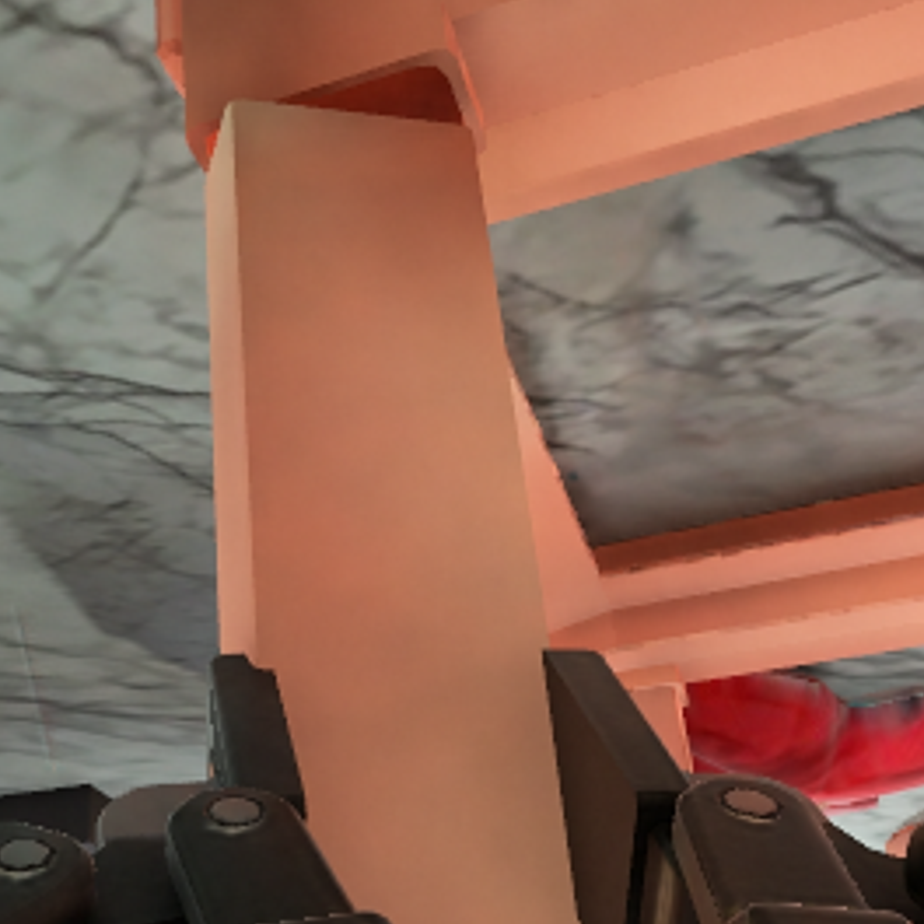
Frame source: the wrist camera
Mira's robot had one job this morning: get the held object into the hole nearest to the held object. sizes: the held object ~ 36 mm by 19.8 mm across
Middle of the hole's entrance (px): (336, 142)
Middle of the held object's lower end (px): (336, 160)
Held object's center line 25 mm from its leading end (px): (348, 299)
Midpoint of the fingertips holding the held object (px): (397, 723)
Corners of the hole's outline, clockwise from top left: (194, 135), (441, 56), (476, 149), (245, 217)
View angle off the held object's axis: 48°
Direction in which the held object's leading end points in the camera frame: [-0.02, -0.88, 0.47]
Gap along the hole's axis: 4 mm
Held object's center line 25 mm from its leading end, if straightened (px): (348, 301)
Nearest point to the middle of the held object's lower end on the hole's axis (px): (338, 163)
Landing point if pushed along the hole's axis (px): (334, 139)

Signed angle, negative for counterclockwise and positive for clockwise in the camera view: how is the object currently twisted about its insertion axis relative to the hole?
33°

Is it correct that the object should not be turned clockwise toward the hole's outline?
Yes

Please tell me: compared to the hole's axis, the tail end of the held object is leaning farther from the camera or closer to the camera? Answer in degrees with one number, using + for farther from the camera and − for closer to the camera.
-1

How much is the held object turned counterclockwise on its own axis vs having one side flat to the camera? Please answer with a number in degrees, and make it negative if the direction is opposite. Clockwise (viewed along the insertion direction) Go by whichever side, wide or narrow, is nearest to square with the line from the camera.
-19

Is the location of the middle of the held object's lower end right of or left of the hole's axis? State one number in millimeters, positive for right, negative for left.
0

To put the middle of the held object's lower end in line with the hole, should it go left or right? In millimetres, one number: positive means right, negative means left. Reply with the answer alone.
0

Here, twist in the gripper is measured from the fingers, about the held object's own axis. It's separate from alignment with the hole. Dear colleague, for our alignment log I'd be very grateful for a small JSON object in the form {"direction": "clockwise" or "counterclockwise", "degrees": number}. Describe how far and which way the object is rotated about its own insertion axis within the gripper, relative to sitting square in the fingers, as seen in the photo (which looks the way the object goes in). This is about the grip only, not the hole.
{"direction": "clockwise", "degrees": 8}
